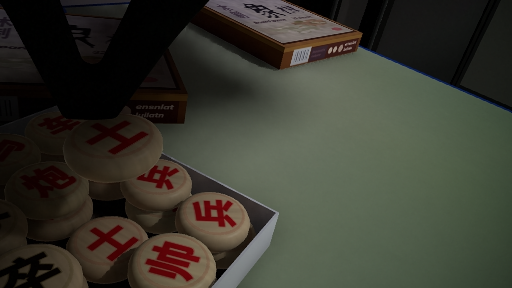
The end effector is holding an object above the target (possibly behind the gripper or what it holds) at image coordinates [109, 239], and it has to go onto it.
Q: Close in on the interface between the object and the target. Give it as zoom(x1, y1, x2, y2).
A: zoom(0, 48, 240, 288)
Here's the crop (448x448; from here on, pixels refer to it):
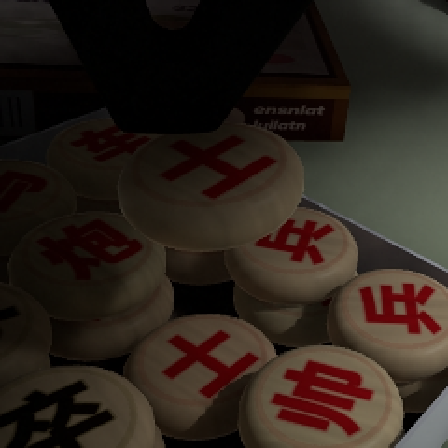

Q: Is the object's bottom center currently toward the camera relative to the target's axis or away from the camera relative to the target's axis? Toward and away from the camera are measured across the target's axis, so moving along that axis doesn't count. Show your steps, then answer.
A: Bottom at (216, 204), target at (204, 357)
Gap along the axis ≈ 35.1 mm
Pushed straight on, it lands at (211, 366)
Its miss has a component of 9.3 px toward the camera
Scale that way ≈ 4.13 px/mm
Offset = 9.3 / 4.13 = 2.3 mm
So: Toward

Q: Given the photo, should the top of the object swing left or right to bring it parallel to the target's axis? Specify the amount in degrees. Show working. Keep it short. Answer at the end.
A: Bottom at (216, 204)
10 mm back along its center line: (209, 150)
If it were straight, that would be at (218, 148)
The difference has a component of 9.3 px left
At about 7.15 px/mm, that's 9.3 / 7.15 = 1.3 mm
Its top leans asin(1.3 / 10) = 7° that way, so its bottom points right
So: Right, 7 degrees

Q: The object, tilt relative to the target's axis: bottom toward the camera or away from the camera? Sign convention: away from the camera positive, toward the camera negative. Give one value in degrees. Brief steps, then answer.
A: Bottom at (216, 204)
10 mm back along its center line: (209, 150)
If it were straight, that would be at (218, 148)
The difference has a component of 1.0 px toward the camera
At about 3.55 px/mm, that's 1.0 / 3.55 = 0.3 mm
Its top leans asin(0.3 / 10) = 2° that way, so its bottom points away from the camera
So: 2
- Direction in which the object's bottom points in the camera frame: [-0.08, 0.81, 0.58]
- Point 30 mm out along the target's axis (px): (207, 222)
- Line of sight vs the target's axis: 45 degrees
